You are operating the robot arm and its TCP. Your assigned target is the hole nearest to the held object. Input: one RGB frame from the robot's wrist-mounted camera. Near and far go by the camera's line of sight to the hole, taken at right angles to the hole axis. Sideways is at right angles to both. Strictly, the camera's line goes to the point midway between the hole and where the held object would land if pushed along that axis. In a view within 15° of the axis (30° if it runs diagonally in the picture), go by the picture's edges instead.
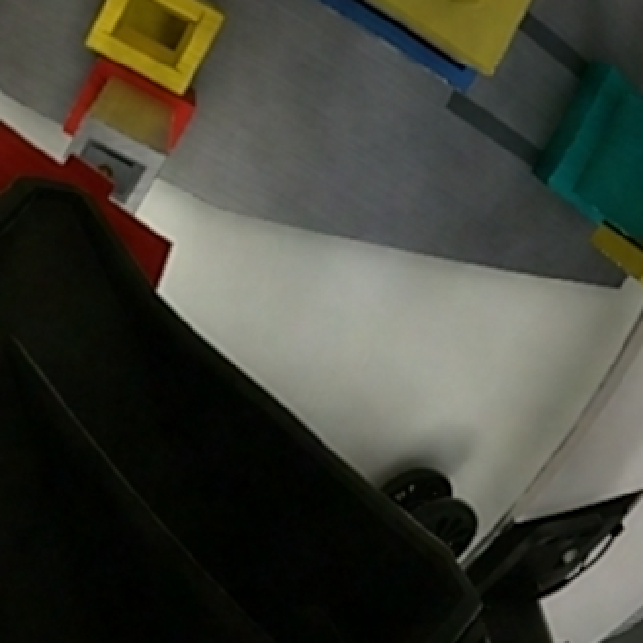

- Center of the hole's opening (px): (107, 171)
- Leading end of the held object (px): (90, 173)
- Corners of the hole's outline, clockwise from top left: (90, 139), (143, 167), (123, 202), (71, 174)
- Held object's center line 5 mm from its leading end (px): (83, 183)
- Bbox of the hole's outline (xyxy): [71, 139, 143, 202]
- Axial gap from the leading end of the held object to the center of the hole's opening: 11.2 mm
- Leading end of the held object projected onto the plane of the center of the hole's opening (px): (98, 156)
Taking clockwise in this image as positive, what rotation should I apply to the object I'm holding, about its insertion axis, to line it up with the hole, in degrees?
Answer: -6°
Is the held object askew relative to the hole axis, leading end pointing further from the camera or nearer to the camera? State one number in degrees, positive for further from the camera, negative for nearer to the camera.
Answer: -7
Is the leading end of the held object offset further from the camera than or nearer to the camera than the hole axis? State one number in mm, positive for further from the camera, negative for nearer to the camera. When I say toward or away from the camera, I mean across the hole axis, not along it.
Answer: -2.6
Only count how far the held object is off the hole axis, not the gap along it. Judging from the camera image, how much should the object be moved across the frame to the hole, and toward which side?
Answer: 3.3 mm toward the right
